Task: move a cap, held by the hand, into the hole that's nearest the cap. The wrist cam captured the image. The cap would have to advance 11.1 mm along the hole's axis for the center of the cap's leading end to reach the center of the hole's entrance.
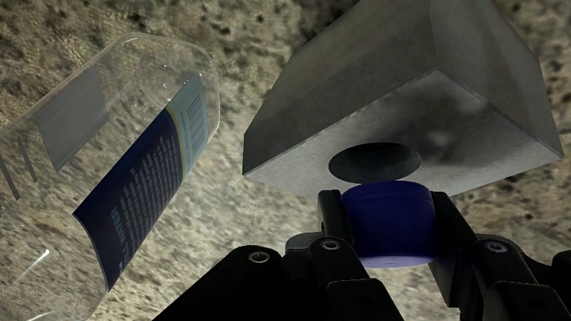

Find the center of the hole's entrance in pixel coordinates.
(374, 165)
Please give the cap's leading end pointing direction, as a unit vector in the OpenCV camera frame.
[-0.02, -0.93, 0.35]
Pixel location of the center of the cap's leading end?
(383, 192)
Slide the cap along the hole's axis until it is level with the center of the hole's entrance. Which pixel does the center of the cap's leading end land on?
(381, 163)
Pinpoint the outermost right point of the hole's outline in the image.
(421, 160)
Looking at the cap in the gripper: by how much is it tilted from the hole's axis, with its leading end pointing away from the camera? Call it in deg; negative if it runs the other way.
-7.0
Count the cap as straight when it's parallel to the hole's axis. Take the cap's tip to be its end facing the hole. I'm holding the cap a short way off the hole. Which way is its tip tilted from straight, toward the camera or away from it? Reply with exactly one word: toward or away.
toward
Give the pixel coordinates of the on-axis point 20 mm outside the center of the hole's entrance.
(379, 219)
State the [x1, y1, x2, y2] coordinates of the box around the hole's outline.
[328, 142, 421, 184]
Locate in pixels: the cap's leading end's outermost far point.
(384, 204)
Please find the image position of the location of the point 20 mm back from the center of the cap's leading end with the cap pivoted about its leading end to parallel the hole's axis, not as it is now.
(389, 250)
